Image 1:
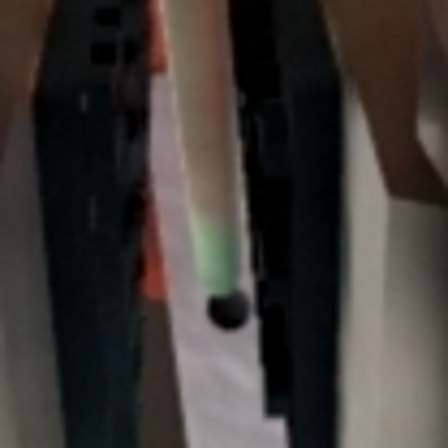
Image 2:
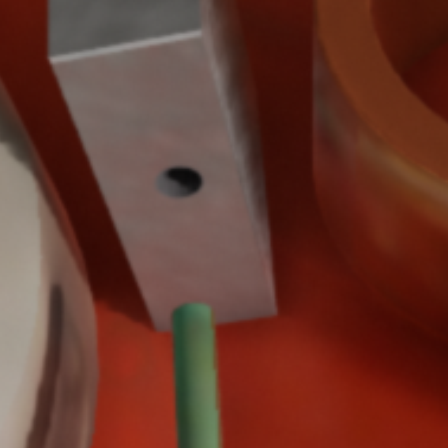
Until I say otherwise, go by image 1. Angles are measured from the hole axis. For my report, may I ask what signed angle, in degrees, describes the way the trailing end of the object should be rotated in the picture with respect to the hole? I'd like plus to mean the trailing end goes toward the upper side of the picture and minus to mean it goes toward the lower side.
-3.6°

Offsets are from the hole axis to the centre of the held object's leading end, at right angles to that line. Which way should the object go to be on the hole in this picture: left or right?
right

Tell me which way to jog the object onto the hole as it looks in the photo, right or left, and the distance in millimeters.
Right, 1 millimeter

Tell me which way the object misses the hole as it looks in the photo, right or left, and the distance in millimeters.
Left, 1 millimeter
